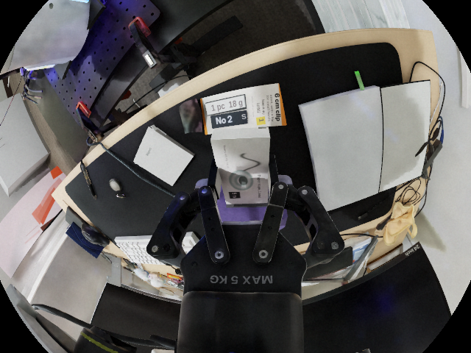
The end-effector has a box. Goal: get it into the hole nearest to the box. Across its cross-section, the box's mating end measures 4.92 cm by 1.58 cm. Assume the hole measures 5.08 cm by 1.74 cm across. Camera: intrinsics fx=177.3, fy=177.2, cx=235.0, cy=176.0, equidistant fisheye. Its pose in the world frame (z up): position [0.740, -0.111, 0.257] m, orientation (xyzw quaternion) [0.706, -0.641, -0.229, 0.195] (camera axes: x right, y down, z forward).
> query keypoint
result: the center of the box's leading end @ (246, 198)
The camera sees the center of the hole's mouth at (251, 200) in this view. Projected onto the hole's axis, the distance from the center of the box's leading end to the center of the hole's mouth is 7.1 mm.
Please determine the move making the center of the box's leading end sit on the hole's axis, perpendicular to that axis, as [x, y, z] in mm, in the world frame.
[1.3, -4.6, -2.0]

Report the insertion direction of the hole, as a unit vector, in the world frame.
[-0.96, -0.17, -0.24]

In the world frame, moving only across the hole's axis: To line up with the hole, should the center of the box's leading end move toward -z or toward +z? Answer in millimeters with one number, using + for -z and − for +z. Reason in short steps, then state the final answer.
Move to the right ≈ 4.9 mm, along [0.19, -0.98, -0.08]
Move away from the viewer ≈ 1.6 mm, along [0.22, 0.12, -0.97]
z: 4.9 × -0.08 + 1.6 × -0.97 = -1.9 mm
Answer: 1.9

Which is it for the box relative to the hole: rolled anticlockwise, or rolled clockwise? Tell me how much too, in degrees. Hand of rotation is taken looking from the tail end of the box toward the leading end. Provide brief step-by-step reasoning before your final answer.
Across its leading end, its midline runs from (226, 199) to (267, 197)
Matched to the hole, that would run from (226, 198) to (267, 197)
So it's rolled about 1° anticlockwise
Answer: anticlockwise, 1°

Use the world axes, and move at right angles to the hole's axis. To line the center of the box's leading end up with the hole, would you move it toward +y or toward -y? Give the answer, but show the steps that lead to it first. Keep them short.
Move to the right ≈ 4.9 mm, along [0.19, -0.98, -0.08]
Move away from the viewer ≈ 1.6 mm, along [0.22, 0.12, -0.97]
y: 4.9 × -0.98 + 1.6 × 0.12 = -4.6 mm
Answer: -y

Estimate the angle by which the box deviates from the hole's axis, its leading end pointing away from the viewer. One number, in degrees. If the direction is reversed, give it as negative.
-1

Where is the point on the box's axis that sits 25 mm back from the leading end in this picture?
(245, 185)

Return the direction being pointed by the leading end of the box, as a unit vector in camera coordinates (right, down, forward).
[0.10, 0.68, 0.73]

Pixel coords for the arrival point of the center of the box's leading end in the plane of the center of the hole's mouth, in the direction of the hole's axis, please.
(247, 201)

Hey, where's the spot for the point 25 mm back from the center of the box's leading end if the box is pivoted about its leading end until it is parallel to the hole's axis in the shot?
(245, 185)
